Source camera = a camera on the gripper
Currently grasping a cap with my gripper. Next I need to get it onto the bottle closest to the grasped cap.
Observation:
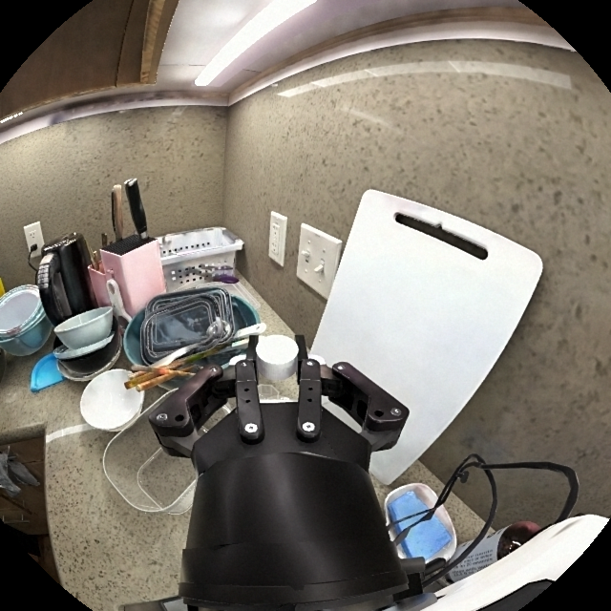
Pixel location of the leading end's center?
(277, 364)
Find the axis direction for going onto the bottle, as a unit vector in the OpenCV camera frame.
[-0.10, 0.84, 0.53]
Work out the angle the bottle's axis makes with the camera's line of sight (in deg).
37
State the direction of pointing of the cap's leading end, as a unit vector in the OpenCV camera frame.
[-0.07, 0.83, 0.56]
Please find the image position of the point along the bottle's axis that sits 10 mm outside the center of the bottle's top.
(264, 387)
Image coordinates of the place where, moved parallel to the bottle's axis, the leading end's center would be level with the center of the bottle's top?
(276, 393)
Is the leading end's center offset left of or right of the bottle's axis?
Right
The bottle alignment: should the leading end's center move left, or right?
Left
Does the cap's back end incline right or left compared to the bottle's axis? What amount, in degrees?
2° left
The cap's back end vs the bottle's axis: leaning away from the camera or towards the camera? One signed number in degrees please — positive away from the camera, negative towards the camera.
-1
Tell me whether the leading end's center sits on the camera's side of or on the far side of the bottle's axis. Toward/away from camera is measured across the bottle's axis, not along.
Far side
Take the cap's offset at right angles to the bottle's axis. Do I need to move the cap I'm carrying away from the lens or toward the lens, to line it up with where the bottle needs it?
I need to move it toward the lens.
